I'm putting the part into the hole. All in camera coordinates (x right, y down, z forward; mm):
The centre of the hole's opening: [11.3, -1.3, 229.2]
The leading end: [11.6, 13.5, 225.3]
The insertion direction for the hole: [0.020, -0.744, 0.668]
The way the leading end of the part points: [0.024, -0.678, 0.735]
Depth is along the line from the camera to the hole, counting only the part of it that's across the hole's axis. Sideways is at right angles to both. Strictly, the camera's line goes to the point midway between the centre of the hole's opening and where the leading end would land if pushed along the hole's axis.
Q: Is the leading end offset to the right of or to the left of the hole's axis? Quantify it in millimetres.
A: 0.2 mm right
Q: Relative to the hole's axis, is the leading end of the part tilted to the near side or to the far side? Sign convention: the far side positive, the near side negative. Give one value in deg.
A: +5
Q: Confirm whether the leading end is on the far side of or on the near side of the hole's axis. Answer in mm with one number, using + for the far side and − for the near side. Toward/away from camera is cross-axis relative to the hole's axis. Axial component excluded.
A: +7.0
